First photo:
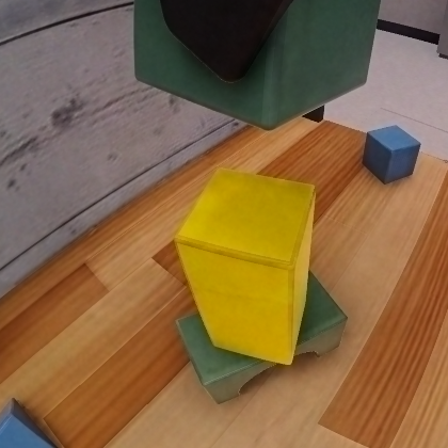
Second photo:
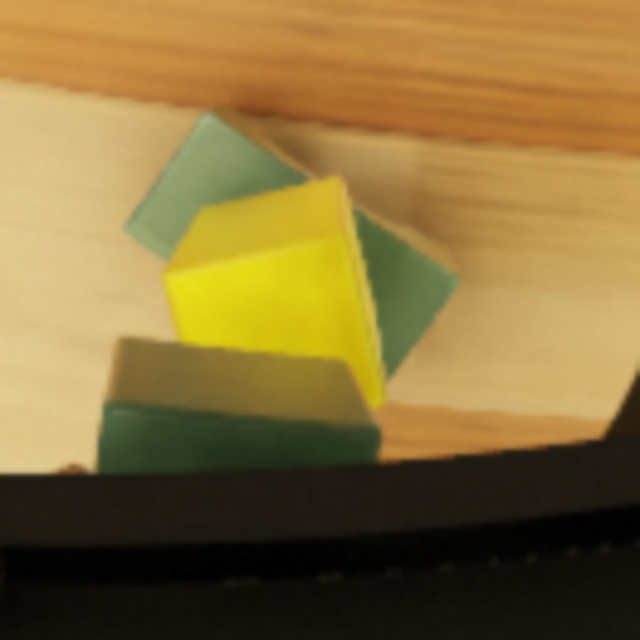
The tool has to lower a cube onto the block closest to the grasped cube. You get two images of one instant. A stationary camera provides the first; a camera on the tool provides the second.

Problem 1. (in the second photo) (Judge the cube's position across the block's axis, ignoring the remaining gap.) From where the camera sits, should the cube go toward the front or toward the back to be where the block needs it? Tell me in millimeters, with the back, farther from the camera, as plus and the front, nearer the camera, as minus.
-6.6 mm
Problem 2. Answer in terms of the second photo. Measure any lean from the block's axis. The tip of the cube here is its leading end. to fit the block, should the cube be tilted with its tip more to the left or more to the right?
right
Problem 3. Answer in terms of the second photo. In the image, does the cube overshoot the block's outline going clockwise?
Yes.
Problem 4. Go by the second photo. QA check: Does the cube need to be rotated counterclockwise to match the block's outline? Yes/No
Yes
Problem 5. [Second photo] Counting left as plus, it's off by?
3.9 mm
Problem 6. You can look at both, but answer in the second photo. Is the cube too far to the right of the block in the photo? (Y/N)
N
